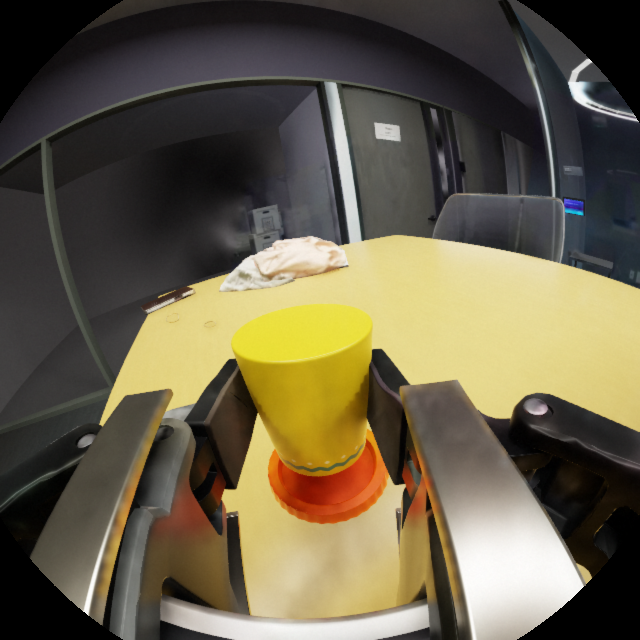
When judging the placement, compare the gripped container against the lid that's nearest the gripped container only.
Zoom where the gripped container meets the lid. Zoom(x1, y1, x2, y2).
zoom(140, 250, 440, 550)
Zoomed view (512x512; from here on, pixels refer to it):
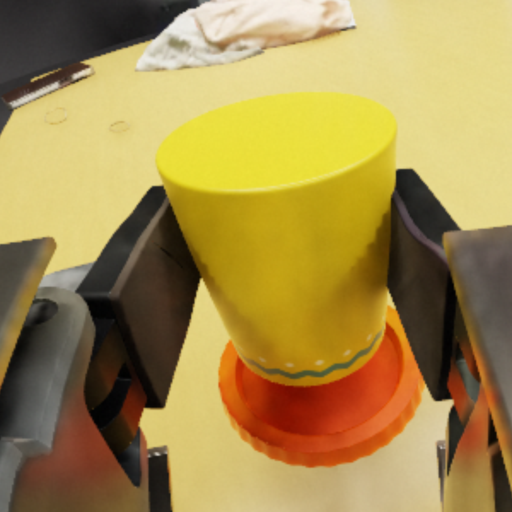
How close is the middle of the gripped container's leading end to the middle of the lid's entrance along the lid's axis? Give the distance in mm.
7.8 mm
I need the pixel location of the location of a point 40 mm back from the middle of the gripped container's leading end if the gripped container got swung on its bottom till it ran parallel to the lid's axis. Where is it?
(275, 183)
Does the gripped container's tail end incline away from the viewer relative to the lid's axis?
Yes
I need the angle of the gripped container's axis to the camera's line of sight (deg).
43°
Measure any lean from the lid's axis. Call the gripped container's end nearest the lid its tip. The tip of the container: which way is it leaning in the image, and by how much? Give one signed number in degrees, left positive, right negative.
2°
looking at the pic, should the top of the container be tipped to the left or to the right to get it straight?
left
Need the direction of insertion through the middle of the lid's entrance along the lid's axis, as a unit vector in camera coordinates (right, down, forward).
[0.15, 0.90, 0.41]
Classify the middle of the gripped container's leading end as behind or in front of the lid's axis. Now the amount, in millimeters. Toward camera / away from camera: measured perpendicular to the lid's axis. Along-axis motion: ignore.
Behind, 4.6 mm
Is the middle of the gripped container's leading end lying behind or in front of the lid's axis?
Behind
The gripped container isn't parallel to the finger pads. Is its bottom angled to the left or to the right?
Right
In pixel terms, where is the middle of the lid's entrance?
(317, 360)
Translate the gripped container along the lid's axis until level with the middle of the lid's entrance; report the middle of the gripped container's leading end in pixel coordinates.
(313, 346)
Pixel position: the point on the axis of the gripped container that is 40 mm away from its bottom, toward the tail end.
(281, 174)
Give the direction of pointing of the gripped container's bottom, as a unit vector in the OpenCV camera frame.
[0.12, 0.93, 0.35]
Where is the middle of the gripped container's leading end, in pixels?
(308, 327)
